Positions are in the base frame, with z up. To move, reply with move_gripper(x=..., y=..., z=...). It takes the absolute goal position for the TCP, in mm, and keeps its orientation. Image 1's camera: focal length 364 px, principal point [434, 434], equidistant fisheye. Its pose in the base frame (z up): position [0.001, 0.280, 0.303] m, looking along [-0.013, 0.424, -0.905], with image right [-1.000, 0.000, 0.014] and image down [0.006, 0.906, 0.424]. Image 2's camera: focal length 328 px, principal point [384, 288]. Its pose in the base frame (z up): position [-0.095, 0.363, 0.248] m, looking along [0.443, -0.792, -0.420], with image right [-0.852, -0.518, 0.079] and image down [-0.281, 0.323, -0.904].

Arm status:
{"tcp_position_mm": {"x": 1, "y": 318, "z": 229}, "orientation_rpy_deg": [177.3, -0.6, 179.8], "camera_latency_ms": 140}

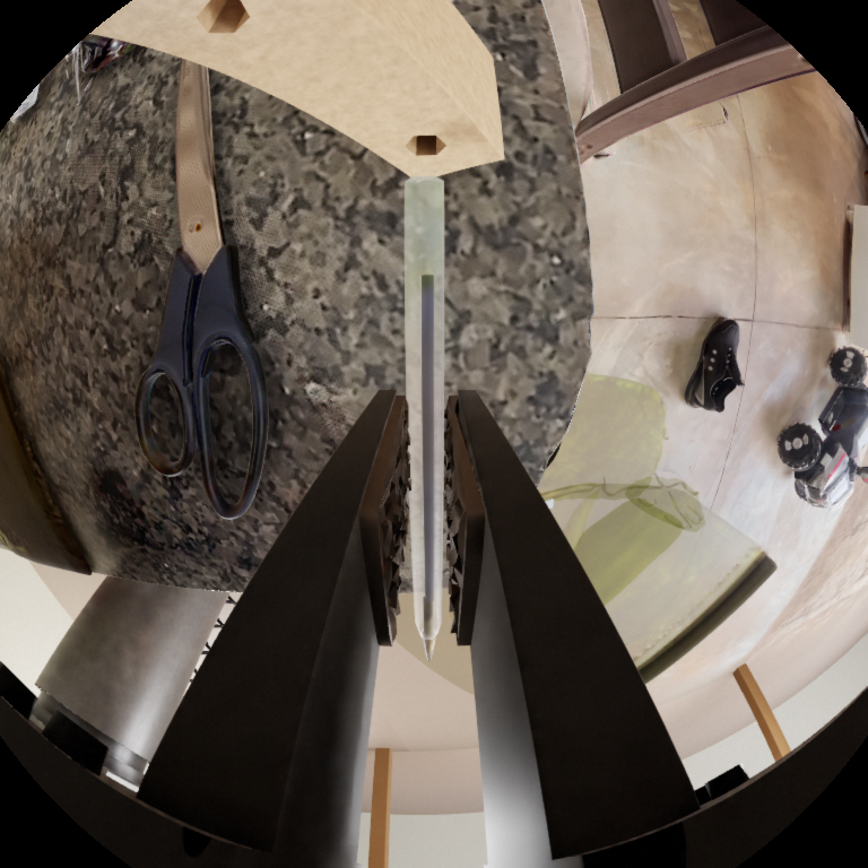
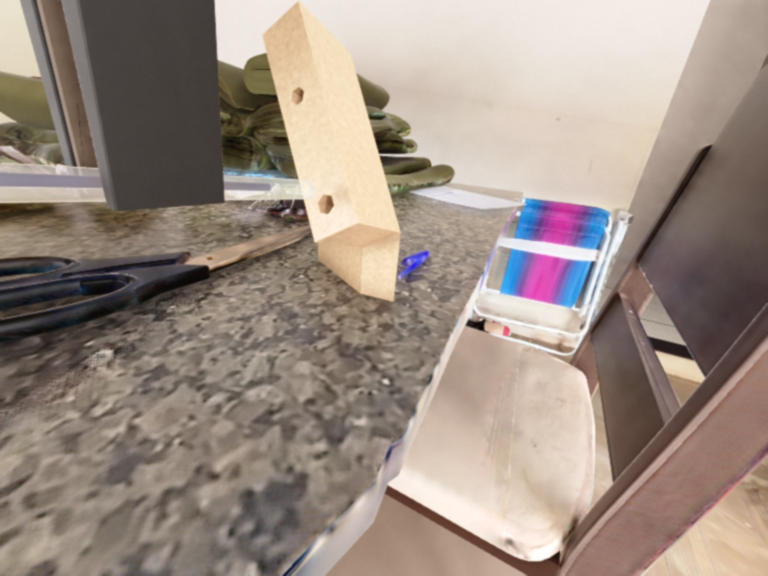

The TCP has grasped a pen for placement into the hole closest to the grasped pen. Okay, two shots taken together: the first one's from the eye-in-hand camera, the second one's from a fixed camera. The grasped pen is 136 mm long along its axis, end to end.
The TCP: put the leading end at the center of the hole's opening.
move_gripper(x=1, y=307, z=222)
